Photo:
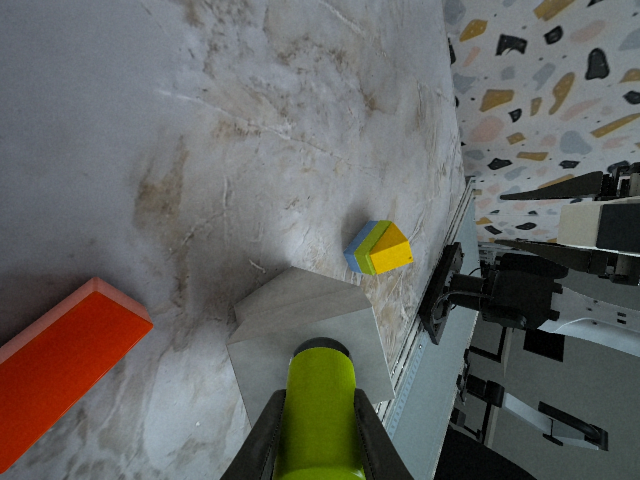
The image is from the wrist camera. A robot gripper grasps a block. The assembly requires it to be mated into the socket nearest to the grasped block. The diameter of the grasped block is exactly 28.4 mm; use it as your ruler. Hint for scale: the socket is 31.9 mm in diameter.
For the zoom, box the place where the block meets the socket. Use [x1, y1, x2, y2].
[190, 190, 480, 480]
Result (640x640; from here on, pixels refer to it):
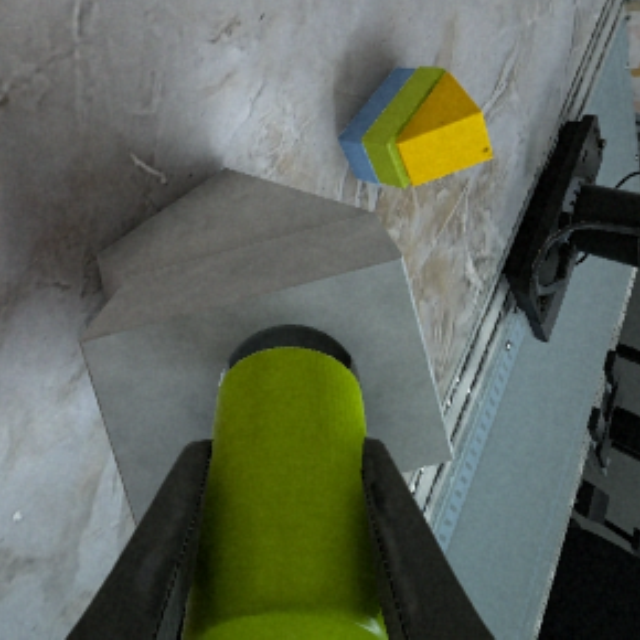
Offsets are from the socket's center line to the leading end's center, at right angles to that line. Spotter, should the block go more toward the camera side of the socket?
No
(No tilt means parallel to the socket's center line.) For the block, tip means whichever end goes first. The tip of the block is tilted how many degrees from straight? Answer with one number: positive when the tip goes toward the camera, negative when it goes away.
+20°
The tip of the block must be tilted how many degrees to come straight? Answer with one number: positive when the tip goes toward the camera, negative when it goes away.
-20°
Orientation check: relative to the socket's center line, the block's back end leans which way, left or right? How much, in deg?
Left, 1°
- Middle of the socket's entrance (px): [290, 393]
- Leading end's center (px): [289, 394]
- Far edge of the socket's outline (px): [291, 461]
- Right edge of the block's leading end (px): [361, 394]
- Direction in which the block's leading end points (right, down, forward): [0.01, -0.41, 0.91]
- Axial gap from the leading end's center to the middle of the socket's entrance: 11.1 mm
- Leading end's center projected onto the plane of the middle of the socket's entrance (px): [289, 362]
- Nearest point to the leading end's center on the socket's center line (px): [291, 428]
